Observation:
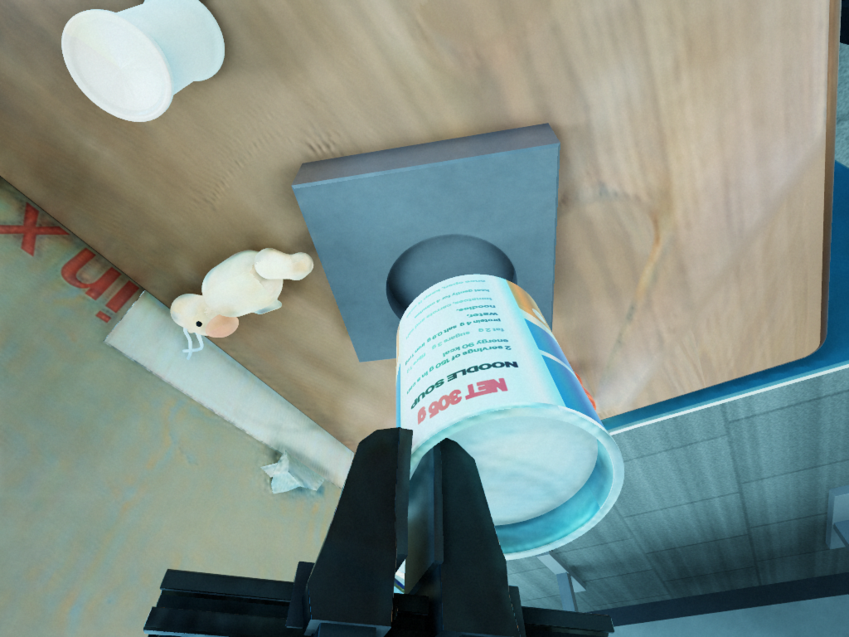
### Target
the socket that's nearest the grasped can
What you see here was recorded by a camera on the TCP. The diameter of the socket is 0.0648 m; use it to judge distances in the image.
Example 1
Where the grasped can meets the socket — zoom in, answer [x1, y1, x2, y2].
[240, 180, 670, 610]
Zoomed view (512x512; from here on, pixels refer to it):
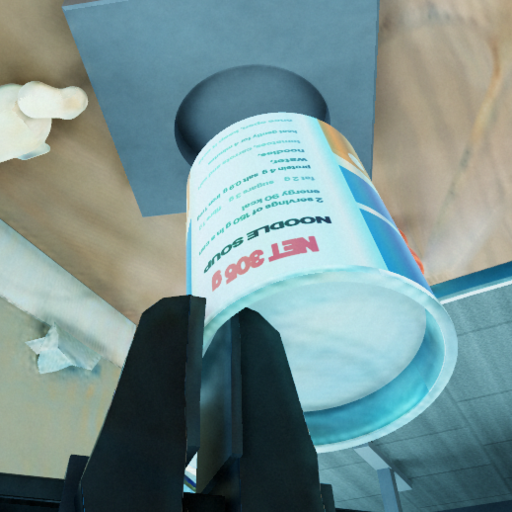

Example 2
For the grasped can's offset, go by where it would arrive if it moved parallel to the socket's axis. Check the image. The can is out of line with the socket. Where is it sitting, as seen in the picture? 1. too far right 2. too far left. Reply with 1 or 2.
1

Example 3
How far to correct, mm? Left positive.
6.5 mm

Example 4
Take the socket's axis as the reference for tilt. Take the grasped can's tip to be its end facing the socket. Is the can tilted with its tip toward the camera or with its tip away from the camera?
It's tilted 11° with its tip away from the camera.

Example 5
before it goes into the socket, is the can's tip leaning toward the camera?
no

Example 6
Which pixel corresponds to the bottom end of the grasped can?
(274, 191)

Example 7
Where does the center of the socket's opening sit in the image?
(252, 132)

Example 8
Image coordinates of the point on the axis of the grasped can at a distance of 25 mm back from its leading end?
(285, 234)

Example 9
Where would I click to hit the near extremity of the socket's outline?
(244, 65)

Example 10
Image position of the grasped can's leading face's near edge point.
(266, 112)

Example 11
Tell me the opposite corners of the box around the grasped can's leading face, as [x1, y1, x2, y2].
[186, 112, 361, 259]

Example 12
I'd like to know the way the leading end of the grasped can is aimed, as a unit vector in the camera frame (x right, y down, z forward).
[-0.05, -0.51, 0.86]

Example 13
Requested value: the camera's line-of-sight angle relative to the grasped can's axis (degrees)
35 deg

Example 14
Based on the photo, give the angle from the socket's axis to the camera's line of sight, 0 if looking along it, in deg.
39 deg

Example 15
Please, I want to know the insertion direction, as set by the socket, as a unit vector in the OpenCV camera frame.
[0.00, -0.67, 0.74]

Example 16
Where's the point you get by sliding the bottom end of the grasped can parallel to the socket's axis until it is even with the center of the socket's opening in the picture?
(267, 129)

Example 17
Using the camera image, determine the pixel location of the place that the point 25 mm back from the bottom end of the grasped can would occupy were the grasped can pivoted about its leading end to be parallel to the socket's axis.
(280, 245)
